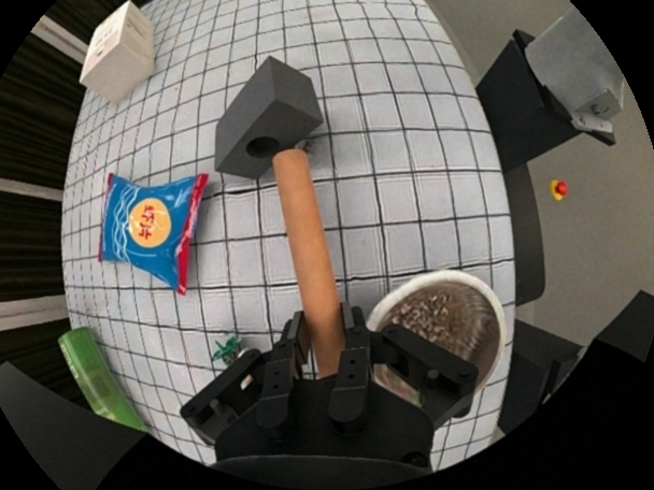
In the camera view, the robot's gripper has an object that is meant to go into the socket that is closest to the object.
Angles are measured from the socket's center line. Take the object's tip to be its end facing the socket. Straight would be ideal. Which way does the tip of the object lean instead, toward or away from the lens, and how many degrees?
Toward the lens, 8°
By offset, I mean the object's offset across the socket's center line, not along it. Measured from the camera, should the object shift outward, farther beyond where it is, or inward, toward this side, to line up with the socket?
Inward
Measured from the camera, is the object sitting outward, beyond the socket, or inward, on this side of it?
Outward
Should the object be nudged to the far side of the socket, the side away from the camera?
No
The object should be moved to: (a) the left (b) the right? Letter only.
a
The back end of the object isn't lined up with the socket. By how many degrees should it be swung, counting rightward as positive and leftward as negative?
-3°
